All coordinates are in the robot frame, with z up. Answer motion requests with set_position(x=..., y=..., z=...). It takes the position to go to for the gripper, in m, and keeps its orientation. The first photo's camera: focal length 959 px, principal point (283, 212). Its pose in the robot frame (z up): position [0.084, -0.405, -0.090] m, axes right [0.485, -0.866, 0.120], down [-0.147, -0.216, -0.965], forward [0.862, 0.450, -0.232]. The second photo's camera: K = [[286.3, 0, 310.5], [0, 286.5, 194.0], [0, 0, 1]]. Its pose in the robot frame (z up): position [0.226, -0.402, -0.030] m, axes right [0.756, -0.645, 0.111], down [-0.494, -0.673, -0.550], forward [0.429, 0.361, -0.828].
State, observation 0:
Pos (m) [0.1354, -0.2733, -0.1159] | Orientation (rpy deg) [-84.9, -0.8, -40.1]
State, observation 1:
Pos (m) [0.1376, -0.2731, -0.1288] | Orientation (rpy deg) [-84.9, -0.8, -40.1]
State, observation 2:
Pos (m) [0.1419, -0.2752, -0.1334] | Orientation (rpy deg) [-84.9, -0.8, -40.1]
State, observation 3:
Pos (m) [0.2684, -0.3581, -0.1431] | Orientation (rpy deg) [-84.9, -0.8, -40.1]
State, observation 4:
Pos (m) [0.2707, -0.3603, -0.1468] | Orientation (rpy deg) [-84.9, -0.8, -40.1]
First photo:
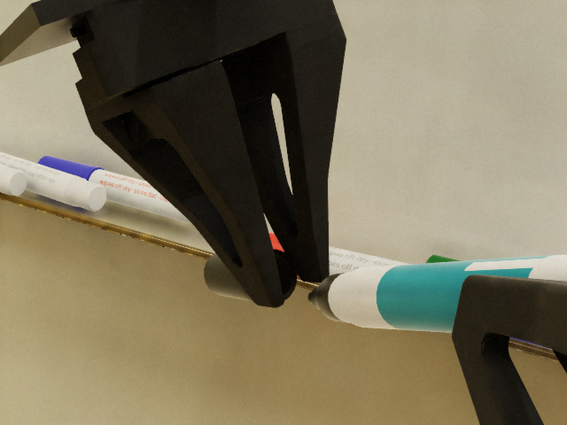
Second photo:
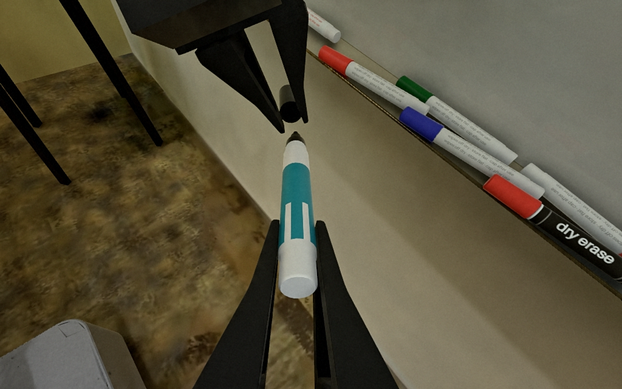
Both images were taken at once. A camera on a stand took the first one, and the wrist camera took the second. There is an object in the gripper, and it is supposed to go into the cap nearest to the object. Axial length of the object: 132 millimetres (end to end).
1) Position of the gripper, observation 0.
[0.1354, -0.2733, -0.1159]

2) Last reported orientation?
[-84.9, -0.8, -40.1]

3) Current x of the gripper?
0.2707 m
